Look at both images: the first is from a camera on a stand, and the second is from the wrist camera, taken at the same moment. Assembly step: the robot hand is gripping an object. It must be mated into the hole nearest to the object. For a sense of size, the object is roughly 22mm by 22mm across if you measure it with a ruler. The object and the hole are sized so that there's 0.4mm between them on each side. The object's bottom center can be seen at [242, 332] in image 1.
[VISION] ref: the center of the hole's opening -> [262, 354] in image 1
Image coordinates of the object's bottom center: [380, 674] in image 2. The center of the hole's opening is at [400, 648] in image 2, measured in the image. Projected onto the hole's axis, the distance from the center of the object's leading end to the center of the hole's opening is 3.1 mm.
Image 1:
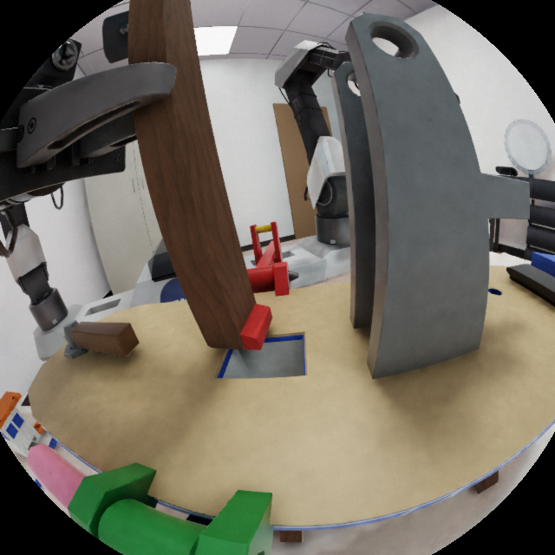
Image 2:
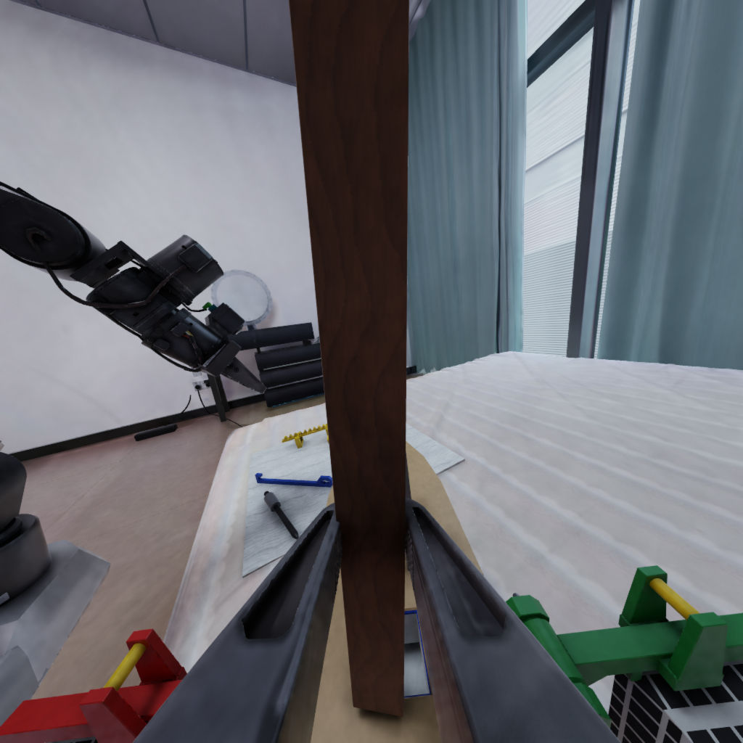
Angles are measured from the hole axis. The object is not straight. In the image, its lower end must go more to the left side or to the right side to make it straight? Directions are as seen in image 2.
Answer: right

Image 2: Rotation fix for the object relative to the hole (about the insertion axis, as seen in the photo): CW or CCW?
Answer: CCW

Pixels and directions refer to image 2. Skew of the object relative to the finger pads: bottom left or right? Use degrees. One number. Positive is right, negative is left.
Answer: 0

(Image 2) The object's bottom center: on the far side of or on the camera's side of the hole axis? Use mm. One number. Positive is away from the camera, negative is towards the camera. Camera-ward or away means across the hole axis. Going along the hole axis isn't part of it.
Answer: -8

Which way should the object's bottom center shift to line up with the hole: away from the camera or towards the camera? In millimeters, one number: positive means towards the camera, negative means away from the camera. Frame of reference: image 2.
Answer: -8

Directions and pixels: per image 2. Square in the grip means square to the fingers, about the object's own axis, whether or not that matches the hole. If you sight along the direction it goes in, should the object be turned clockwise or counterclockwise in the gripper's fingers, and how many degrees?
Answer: Counterclockwise, 8 degrees

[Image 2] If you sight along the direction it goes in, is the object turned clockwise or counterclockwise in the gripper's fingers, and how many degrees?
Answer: Clockwise, 8 degrees

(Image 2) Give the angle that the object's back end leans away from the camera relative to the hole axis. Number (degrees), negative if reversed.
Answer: -2
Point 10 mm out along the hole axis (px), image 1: [257, 332]
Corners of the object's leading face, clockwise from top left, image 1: [229, 317], [273, 316], [260, 352], [210, 349]
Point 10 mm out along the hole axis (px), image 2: [398, 634]
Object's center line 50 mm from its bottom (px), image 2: [377, 601]
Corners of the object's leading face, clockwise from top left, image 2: [361, 639], [402, 645], [403, 718], [353, 708]
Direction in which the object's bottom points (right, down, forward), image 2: [0.03, 0.97, 0.26]
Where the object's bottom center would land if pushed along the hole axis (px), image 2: [381, 678]
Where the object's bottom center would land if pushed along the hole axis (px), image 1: [244, 338]

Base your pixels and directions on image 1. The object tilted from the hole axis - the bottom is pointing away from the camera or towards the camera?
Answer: Away

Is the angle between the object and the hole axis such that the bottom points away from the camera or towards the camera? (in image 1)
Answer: Away

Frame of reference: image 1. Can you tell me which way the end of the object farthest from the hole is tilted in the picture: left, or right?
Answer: Left

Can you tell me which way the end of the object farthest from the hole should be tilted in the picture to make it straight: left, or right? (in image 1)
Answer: Right
